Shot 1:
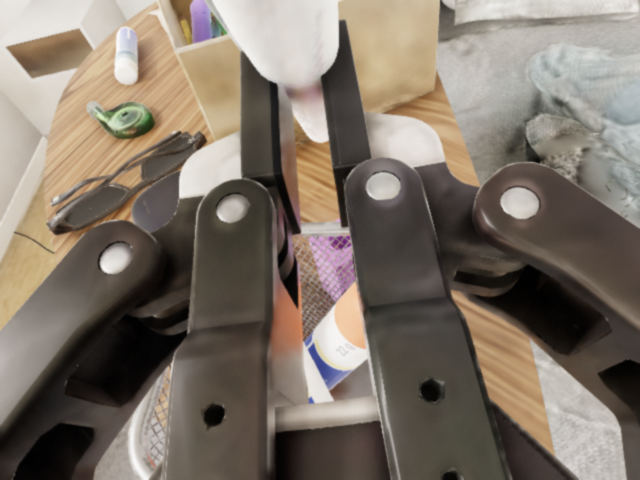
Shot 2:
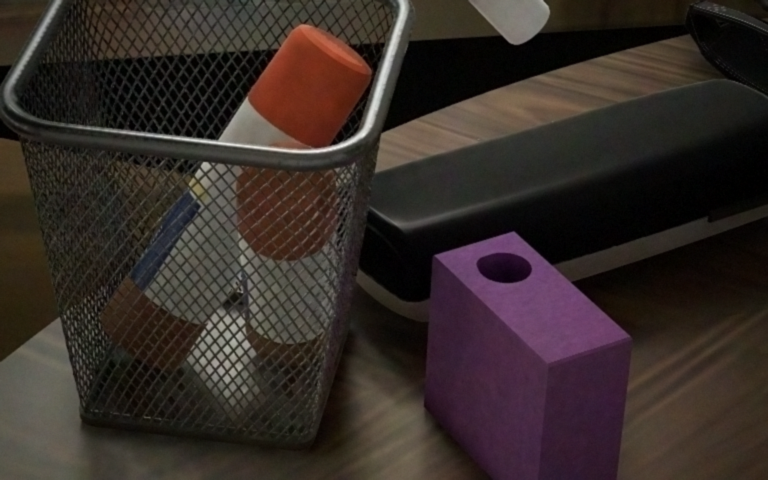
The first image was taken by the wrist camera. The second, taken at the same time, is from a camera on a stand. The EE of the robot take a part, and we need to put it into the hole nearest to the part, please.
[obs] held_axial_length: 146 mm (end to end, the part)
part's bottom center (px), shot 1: (321, 126)
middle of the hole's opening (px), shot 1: (341, 238)
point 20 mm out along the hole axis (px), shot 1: (336, 215)
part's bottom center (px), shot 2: (530, 26)
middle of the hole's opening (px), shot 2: (503, 267)
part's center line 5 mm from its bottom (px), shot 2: (518, 13)
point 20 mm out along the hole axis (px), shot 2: (508, 206)
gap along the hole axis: 75.7 mm
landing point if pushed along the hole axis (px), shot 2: (511, 269)
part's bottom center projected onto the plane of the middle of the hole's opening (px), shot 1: (342, 235)

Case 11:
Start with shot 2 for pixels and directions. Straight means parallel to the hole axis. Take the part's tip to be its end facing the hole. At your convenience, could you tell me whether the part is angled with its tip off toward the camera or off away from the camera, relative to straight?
Away

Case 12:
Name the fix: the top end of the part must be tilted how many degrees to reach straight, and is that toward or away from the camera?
6.0 degrees away from the camera

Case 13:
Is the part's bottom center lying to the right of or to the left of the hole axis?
right

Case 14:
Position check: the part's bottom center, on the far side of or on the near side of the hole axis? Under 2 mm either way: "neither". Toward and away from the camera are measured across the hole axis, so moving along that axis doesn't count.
neither

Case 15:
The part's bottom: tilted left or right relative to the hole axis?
right

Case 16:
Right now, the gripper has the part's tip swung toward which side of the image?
Right

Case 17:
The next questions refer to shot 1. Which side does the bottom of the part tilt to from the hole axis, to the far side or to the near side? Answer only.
far side

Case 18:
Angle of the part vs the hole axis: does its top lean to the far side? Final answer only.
no
